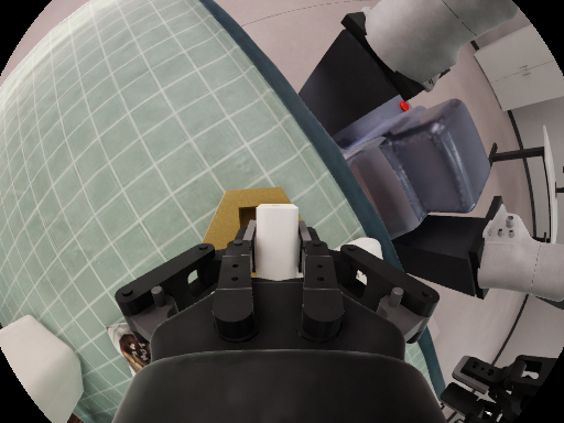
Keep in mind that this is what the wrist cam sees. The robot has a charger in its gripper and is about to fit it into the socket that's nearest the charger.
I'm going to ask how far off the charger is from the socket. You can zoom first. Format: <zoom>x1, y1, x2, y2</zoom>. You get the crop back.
<zoom>200, 150, 330, 280</zoom>
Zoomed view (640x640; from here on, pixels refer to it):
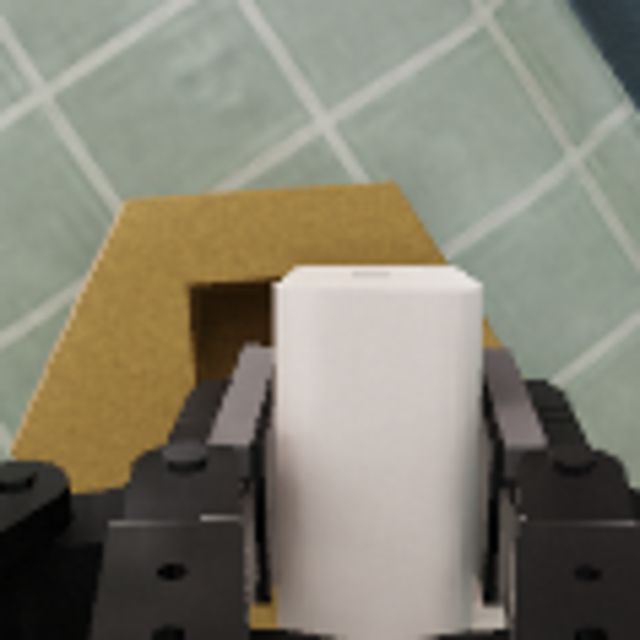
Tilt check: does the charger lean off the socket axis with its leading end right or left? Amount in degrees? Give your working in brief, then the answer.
Leading end at [377, 412]
50 mm back along its center line: [376, 491]
If it were straight, that would be at [462, 464]
The difference has a component of 83.6 px left
At about 8.01 px/mm, that's 83.6 / 8.01 = 10.4 mm
Its rear end leans asin(10.4 / 50) = 12° that way, so its leading end points right
Final answer: right, 12°
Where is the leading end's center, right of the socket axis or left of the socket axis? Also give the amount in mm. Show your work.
Leading end at [377, 412], socket at [280, 426]
Gap along the axis ≈ 11.4 mm
Pushed straight in, it lands at [363, 404]
Its miss has a component of 83.9 px right
Scale that way ≈ 5.6 px/mm
Offset = 83.9 / 5.6 = 15.0 mm
Final answer: right, 15.0 mm
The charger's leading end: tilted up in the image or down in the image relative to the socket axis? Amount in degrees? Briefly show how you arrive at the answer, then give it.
Leading end at [377, 412]
50 mm back along its center line: [376, 491]
If it were straight, that would be at [462, 464]
The difference has a component of 25.7 px down in the image
At about 8.07 px/mm, that's 25.7 / 8.07 = 3.2 mm
Its rear end leans asin(3.2 / 50) = 4° that way, so its leading end points up in the image
Final answer: up, 4°
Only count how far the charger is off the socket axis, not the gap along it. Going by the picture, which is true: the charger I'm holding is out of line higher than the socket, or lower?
higher
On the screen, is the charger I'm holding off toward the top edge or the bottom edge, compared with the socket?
top
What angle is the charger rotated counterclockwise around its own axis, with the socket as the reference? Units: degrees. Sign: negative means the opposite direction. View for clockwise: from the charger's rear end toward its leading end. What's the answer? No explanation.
-4
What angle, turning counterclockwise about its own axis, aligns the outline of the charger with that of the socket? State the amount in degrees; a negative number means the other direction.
+4
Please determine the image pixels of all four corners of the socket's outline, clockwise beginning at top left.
[186, 284], [348, 271], [370, 558], [214, 576]
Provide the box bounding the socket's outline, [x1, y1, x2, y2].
[186, 271, 370, 576]
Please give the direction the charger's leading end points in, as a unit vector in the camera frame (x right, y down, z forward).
[-0.02, -0.09, 1.00]
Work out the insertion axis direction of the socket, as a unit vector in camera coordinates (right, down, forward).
[-0.23, -0.03, 0.97]
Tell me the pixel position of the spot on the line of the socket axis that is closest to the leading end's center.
[288, 435]
